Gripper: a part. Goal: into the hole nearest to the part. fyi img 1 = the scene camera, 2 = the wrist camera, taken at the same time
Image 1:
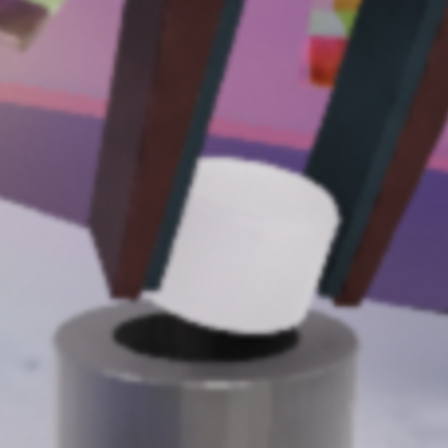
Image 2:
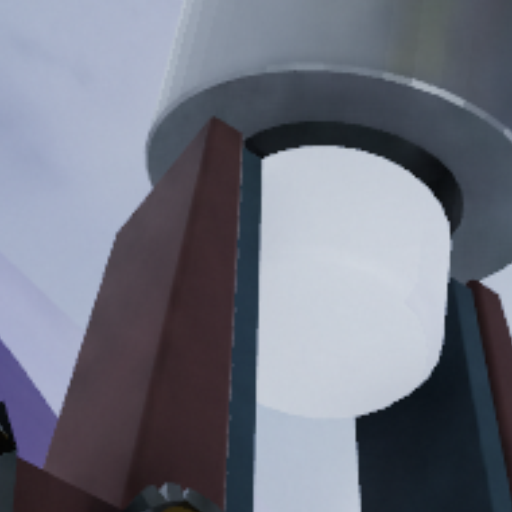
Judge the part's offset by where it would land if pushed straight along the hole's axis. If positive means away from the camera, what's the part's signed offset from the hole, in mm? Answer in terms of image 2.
-3.0 mm
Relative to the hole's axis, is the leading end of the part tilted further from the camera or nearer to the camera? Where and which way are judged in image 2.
further
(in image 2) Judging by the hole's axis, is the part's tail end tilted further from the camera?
no
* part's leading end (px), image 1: (222, 292)
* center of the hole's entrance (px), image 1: (206, 334)
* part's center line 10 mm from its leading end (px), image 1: (236, 235)
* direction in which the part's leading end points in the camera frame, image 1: [-0.16, 0.95, 0.27]
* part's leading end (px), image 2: (332, 235)
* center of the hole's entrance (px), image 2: (342, 195)
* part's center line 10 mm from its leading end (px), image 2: (323, 295)
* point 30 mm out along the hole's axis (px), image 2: (306, 417)
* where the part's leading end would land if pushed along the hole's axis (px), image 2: (341, 182)
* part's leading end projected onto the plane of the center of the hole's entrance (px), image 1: (221, 337)
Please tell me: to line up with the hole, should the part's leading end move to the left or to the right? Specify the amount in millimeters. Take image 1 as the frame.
2.5 mm left
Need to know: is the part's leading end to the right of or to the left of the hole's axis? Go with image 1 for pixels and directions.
right
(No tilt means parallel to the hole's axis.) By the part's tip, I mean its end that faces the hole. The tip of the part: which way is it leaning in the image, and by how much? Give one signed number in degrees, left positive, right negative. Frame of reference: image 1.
11°
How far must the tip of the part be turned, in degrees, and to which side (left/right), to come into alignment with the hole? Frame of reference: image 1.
11 degrees, right
